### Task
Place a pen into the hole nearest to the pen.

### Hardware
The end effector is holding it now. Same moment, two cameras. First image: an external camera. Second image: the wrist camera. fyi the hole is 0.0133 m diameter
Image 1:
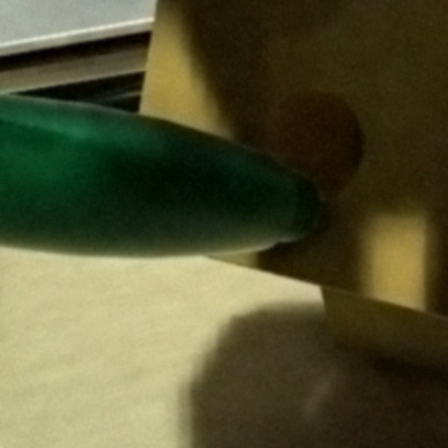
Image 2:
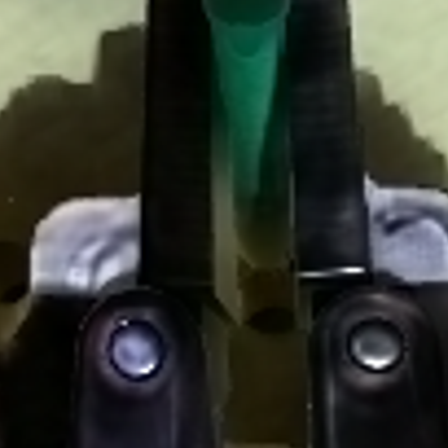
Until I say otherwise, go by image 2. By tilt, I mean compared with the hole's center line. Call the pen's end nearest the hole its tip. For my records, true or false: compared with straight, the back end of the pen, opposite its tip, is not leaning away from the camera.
True
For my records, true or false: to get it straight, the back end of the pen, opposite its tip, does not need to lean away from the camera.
False
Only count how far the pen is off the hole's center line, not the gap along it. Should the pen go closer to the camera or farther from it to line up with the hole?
Closer
